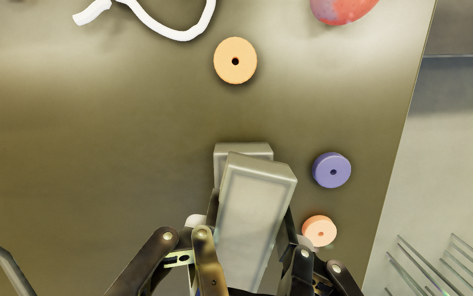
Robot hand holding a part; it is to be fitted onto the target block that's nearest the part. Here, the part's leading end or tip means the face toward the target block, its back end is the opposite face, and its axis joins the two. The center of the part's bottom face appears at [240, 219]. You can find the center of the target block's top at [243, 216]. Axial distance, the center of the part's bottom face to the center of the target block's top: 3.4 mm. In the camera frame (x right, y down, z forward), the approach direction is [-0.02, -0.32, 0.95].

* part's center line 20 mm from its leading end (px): [240, 235]
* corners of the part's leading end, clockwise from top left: [228, 149], [288, 163], [249, 276], [200, 267]
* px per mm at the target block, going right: 1.1
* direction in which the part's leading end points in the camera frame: [0.00, -0.31, 0.95]
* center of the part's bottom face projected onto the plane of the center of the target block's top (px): [240, 217]
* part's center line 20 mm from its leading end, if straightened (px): [241, 235]
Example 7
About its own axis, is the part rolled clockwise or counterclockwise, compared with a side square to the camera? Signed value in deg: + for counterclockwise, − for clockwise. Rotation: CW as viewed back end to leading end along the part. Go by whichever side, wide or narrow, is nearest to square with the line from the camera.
-15.7
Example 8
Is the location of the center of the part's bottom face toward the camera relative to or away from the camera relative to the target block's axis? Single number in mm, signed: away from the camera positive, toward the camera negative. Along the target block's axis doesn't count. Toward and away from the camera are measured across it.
1
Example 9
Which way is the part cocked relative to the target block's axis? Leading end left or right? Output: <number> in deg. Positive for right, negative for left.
1.1
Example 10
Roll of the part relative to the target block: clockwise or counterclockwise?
clockwise
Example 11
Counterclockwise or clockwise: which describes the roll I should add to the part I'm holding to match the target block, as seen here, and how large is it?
Counterclockwise, 14.1°.
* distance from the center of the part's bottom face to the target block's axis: 3 mm
